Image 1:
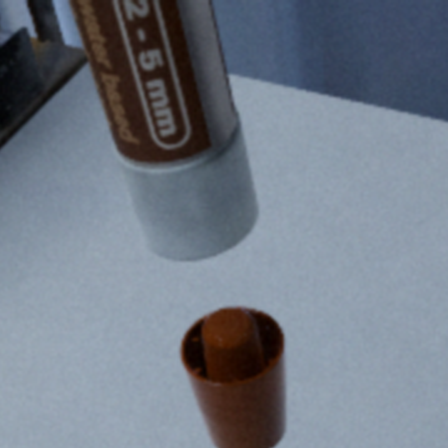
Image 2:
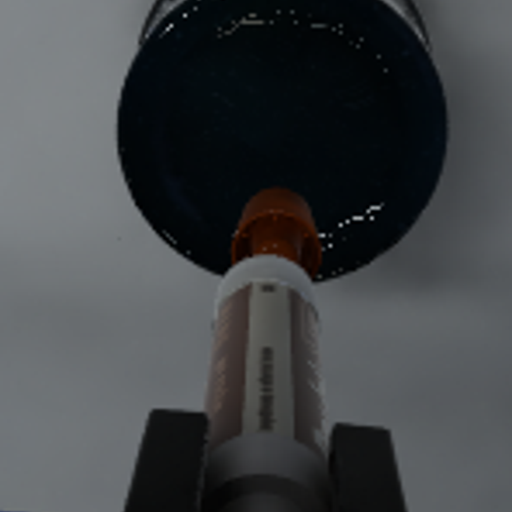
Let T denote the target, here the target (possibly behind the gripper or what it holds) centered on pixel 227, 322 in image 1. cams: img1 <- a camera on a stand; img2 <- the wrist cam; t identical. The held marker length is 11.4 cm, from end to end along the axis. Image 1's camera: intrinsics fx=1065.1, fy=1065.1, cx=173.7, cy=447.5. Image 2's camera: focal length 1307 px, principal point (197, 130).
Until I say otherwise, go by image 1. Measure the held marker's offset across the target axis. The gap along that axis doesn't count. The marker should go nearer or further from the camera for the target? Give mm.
Further, 1.1 mm.
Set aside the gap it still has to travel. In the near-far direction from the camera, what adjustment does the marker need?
Move it farther from the camera.
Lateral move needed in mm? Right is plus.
1.3 mm
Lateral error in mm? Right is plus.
-1.3 mm
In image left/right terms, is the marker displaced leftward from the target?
Yes
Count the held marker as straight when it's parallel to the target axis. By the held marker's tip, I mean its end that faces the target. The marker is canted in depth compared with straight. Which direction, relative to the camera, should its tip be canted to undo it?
Away from the camera
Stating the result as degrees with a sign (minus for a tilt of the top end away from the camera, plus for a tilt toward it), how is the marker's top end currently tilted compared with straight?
-3°
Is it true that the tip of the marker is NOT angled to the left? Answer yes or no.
yes
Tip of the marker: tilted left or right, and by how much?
Right by 3°
